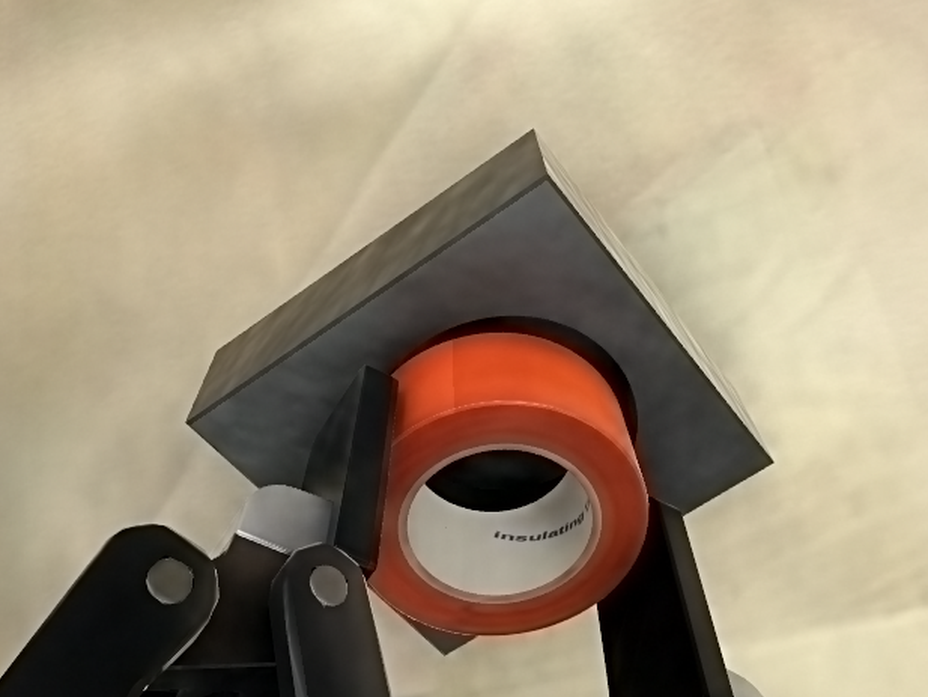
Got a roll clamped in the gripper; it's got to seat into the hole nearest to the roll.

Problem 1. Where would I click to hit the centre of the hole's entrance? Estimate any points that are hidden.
[506, 431]
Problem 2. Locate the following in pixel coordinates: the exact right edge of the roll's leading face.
[626, 431]
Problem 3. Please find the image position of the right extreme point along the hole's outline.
[639, 417]
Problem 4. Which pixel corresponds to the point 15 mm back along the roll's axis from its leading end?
[499, 506]
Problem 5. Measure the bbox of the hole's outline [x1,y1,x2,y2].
[372, 316, 637, 532]
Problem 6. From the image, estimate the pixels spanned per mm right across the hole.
5.0
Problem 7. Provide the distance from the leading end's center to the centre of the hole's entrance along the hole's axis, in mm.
3.9 mm
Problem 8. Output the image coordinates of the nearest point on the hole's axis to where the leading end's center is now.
[507, 445]
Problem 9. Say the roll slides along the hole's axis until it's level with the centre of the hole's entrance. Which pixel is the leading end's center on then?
[492, 431]
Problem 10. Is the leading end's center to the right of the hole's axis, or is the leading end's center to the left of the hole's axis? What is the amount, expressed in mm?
left, 2.9 mm
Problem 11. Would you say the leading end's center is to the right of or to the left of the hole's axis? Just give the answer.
left
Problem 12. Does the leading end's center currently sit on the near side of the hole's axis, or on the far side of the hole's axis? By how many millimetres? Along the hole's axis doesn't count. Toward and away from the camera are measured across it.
near side, 0.3 mm
